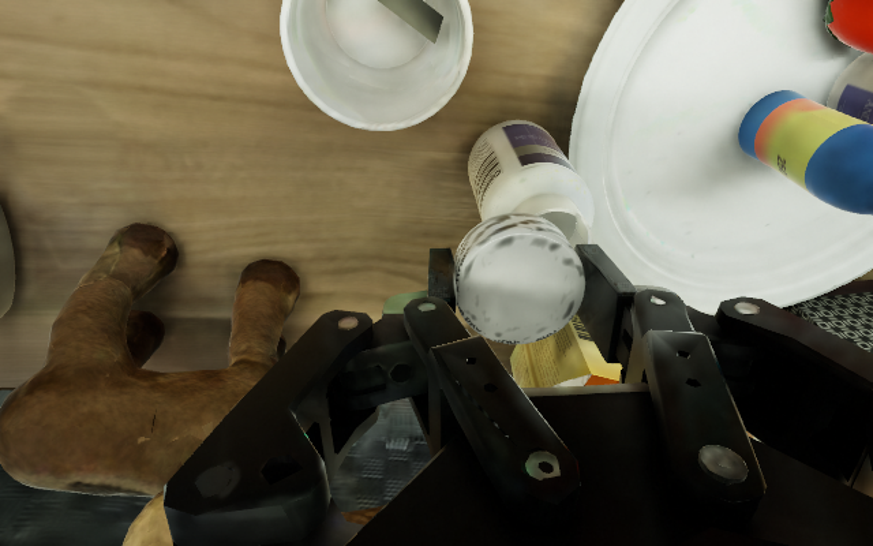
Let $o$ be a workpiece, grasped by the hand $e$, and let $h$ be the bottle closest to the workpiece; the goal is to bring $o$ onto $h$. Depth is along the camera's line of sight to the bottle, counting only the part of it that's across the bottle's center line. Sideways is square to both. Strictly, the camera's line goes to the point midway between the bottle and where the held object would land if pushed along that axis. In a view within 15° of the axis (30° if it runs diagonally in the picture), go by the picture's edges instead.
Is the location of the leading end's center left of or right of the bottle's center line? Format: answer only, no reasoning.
Left
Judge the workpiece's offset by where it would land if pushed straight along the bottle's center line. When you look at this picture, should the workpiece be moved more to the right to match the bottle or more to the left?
right
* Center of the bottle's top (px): x=551, y=245
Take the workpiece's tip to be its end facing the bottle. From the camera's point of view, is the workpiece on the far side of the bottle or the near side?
The near side
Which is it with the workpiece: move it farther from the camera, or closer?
Move it farther from the camera, 16.6 mm.
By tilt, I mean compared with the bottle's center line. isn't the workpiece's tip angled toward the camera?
no
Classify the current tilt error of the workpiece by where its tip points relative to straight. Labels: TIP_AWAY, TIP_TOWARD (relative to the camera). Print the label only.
TIP_AWAY
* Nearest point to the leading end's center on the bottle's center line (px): x=571, y=286
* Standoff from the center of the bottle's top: 27.2 mm
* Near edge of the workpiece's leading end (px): x=489, y=215
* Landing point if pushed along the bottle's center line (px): x=498, y=226
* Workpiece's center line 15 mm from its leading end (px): x=519, y=287
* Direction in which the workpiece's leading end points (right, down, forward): [-0.02, -0.43, 0.90]
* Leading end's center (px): x=512, y=266
